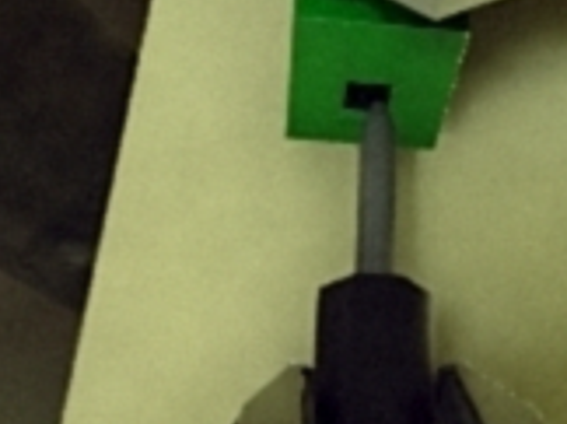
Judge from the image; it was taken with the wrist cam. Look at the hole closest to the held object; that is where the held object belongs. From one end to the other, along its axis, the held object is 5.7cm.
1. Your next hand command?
Move the held object 1.5 mm left and 2.6 mm to the far side. Then guide it straight in.

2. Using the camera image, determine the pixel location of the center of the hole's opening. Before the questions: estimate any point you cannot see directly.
[367, 100]

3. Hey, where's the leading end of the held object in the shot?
[378, 104]

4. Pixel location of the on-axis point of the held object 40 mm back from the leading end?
[371, 380]

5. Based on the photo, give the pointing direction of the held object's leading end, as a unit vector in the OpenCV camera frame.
[0.05, -0.92, 0.40]

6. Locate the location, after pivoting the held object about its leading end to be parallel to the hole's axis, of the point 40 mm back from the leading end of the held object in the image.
[368, 380]

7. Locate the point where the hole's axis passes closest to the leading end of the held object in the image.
[367, 116]
